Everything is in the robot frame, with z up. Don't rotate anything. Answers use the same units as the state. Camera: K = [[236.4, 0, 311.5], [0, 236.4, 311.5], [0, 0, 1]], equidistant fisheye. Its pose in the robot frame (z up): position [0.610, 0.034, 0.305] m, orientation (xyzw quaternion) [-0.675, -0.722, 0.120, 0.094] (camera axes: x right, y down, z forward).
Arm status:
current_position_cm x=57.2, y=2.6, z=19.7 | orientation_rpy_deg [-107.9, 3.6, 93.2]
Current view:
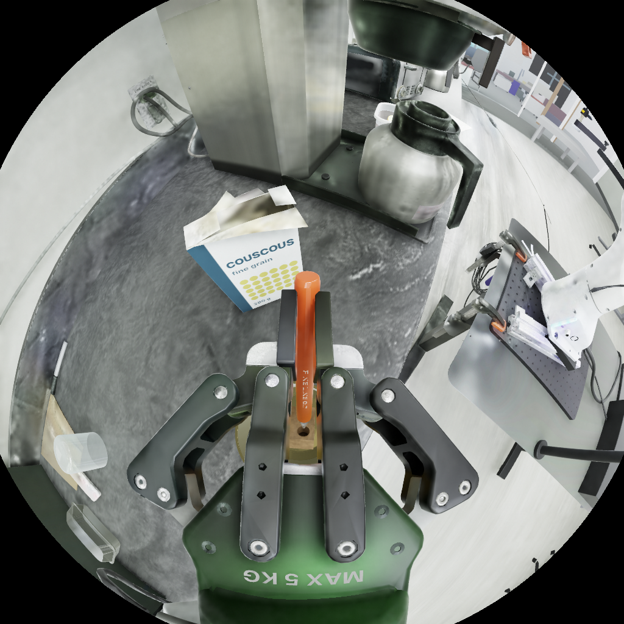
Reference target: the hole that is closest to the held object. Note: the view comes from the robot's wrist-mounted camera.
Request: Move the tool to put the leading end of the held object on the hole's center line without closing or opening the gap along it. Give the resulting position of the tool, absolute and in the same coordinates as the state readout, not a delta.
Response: x=56.8, y=2.5, z=19.3

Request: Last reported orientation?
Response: [-107.9, 3.6, 93.2]

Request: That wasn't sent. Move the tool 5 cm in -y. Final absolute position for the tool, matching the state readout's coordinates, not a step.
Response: x=57.2, y=-2.4, z=19.7
